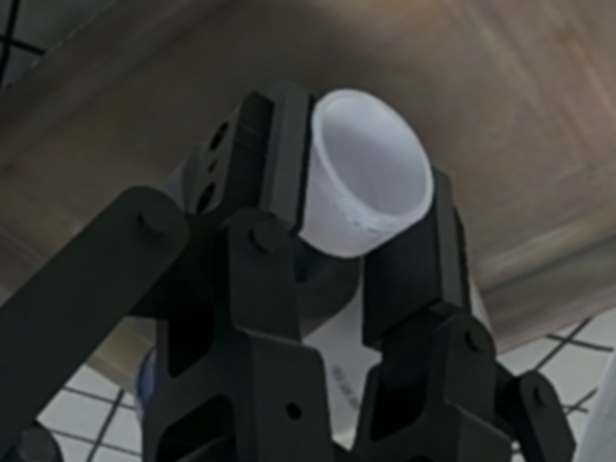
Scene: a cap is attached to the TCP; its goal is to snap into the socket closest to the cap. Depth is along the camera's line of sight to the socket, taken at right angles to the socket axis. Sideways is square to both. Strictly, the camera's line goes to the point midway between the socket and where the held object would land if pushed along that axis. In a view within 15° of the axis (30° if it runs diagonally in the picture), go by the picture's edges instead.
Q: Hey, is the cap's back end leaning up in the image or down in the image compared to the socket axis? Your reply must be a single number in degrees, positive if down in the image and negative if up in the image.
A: 4

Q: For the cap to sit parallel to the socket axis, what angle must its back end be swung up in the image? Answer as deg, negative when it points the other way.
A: 4

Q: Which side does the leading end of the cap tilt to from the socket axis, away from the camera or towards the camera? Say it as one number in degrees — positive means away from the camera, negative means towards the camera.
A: 6

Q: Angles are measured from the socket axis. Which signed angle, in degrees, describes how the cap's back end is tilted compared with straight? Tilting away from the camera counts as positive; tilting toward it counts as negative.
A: -6°

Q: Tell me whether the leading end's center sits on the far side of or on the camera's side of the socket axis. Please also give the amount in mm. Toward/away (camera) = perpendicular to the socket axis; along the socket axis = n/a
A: 2.0 mm to the camera's side

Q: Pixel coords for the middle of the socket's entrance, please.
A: [277, 220]

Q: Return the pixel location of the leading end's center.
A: [325, 193]

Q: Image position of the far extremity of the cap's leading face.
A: [359, 162]

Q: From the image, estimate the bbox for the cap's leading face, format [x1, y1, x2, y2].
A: [265, 130, 381, 259]

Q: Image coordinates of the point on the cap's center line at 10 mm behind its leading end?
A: [355, 170]

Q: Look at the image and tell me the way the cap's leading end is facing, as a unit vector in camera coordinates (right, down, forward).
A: [-0.60, 0.49, 0.63]

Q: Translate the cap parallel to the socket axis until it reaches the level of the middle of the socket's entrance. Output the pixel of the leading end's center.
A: [281, 234]

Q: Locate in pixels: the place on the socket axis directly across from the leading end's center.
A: [320, 179]
